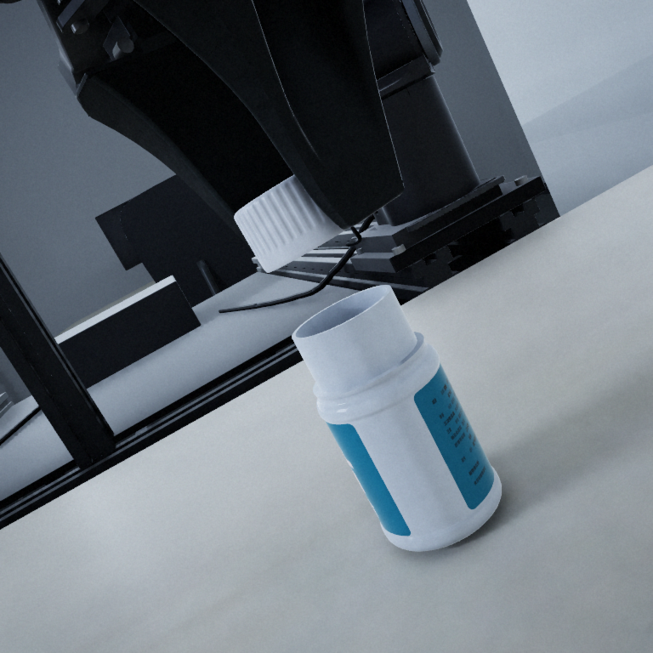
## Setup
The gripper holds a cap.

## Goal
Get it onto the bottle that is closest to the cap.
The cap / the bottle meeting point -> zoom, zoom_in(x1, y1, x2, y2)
zoom_in(220, 170, 490, 440)
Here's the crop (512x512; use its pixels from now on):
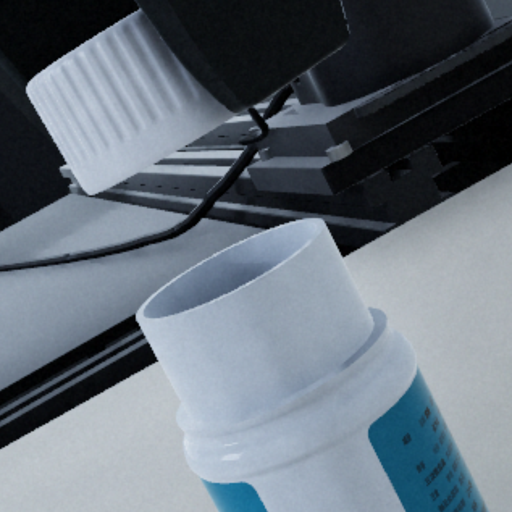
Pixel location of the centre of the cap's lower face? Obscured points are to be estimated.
(194, 132)
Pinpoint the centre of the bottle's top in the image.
(229, 268)
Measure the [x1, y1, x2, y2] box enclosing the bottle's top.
[135, 217, 324, 322]
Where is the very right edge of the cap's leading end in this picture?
(301, 69)
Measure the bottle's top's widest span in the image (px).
211 px
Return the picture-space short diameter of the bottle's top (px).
43 px
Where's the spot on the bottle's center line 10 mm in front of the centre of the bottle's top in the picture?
(197, 208)
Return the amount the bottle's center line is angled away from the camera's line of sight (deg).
78°
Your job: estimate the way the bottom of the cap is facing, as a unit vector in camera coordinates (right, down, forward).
[0.50, 0.85, 0.17]
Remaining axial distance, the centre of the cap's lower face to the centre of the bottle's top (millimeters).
19.6 mm
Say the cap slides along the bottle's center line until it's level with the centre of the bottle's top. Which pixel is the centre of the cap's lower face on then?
(254, 251)
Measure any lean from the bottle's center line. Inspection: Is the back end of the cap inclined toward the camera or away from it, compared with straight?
The back end is inclined 2° away from the camera.
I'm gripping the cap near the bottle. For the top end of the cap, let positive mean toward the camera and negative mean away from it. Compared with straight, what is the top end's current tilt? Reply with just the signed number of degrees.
-2
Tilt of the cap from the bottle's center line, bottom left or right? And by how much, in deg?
Right, 3°
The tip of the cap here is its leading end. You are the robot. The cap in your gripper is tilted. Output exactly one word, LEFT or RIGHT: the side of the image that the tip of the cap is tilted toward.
RIGHT
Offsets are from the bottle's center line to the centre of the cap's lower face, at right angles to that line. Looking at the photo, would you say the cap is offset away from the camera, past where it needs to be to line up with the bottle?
Yes
